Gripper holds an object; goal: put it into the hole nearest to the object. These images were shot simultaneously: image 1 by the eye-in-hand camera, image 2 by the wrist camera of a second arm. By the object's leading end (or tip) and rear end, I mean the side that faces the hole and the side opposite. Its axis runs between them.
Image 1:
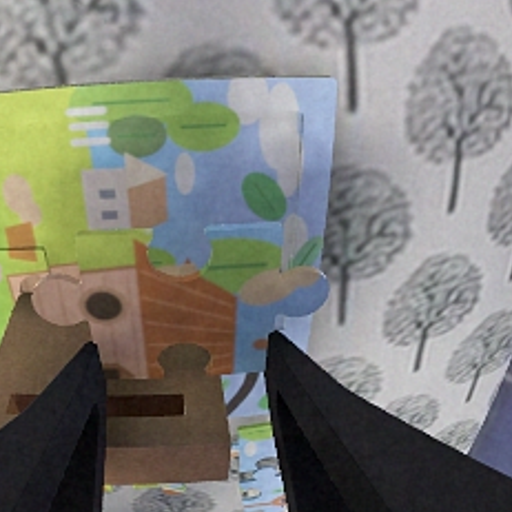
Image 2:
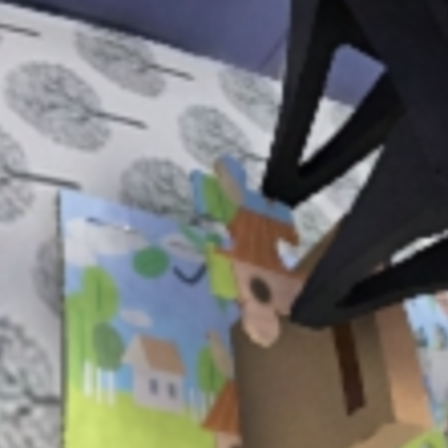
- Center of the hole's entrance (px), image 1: [93, 406]
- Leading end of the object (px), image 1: [184, 374]
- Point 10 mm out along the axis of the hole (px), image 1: [88, 381]
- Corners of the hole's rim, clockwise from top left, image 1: [11, 393], [183, 393], [184, 415], [5, 413]
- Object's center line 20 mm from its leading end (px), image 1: [183, 315]
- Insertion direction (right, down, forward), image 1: [0.01, 0.92, 0.40]
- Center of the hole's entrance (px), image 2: [342, 335]
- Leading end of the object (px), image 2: [302, 260]
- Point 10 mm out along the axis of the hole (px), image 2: [321, 329]
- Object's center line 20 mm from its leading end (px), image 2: [257, 244]
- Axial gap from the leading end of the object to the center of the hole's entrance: 10.4 mm
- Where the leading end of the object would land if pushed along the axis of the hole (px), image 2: [324, 268]
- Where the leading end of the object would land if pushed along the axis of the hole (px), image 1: [185, 400]
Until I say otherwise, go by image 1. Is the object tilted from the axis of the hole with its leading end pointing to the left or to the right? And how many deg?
0 degrees
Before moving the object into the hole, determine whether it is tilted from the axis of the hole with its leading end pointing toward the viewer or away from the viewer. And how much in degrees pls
Away, 1 degree
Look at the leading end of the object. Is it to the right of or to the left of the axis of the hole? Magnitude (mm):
Right, 24.2 mm
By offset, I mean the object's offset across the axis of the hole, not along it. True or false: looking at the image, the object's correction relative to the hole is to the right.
False
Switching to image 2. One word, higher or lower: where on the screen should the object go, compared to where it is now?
lower
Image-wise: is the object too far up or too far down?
Too far up
